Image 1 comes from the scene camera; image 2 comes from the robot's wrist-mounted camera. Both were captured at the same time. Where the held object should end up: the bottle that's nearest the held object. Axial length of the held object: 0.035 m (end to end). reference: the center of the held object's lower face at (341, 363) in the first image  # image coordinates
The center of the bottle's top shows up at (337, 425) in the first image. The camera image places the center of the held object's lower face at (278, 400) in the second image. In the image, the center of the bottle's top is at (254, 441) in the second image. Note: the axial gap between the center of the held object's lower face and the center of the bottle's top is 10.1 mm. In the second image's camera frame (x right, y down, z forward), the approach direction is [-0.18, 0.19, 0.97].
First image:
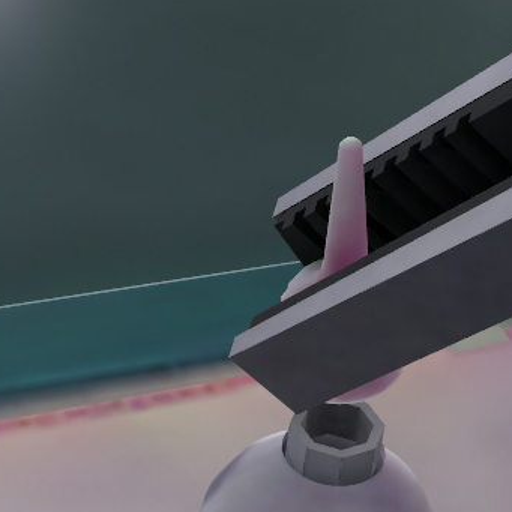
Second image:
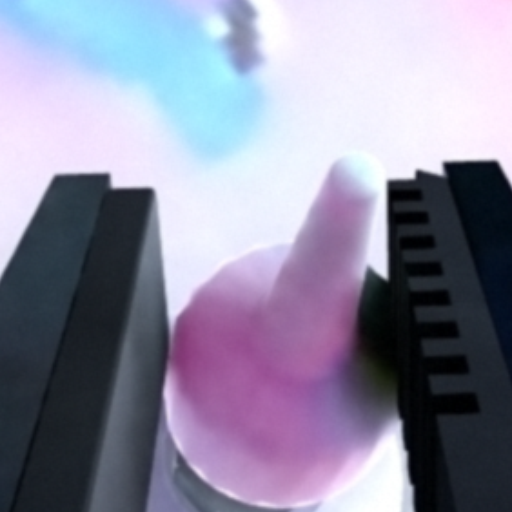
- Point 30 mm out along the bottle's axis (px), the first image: (366, 247)
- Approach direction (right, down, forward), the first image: [-0.04, 0.72, 0.69]
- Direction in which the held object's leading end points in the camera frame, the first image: [0.06, 0.73, 0.68]
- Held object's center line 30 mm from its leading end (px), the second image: (334, 213)
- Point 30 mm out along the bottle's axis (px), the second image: (307, 333)
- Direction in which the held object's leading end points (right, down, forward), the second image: [-0.15, 0.28, 0.95]
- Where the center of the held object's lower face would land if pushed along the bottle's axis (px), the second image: (263, 431)
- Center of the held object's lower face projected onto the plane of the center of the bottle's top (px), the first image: (331, 420)
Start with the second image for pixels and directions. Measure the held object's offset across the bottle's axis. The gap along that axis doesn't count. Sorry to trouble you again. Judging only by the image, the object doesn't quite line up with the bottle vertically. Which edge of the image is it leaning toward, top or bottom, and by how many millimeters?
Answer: Top, 1 mm
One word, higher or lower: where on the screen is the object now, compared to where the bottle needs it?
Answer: higher
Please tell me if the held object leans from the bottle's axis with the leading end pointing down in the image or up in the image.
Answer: Down
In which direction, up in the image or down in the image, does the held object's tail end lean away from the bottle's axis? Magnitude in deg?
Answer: Up, 5 deg
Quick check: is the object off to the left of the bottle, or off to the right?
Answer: It's off to the right.
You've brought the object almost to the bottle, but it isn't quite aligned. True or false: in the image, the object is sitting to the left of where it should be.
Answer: False
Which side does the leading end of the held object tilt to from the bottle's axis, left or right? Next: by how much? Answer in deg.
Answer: Right, 1 deg
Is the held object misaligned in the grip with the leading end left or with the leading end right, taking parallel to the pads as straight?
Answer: Left
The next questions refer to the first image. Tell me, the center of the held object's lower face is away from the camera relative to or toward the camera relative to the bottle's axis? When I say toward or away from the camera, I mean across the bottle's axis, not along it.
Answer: Away
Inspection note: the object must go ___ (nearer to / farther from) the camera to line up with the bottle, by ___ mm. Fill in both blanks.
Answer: Nearer to, 1 mm
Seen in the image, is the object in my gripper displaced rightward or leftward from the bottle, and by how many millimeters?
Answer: Leftward, 1 mm
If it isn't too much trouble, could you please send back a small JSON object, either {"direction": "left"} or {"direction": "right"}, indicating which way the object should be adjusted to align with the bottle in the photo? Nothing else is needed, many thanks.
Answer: {"direction": "right"}
